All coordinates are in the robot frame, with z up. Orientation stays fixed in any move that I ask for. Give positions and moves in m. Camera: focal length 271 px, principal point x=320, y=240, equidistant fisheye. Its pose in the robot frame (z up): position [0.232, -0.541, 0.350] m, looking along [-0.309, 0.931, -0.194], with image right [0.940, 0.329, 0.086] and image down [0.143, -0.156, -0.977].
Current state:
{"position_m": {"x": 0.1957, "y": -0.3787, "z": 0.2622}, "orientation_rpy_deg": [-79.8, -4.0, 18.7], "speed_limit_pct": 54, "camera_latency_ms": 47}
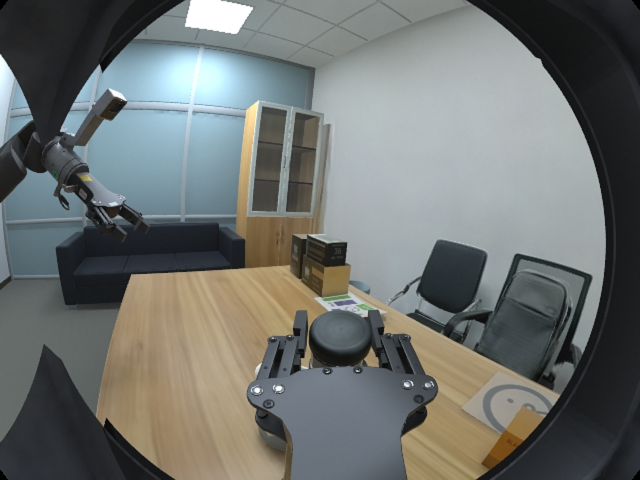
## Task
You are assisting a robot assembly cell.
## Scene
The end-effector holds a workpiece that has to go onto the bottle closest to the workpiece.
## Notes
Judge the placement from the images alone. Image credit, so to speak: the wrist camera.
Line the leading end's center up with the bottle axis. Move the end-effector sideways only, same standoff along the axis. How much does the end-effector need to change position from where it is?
{"x": -0.0002, "y": -0.0006, "z": 0.0000}
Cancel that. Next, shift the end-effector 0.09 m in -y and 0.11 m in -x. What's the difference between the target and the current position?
{"x": -0.1100, "y": -0.0900, "z": 0.0000}
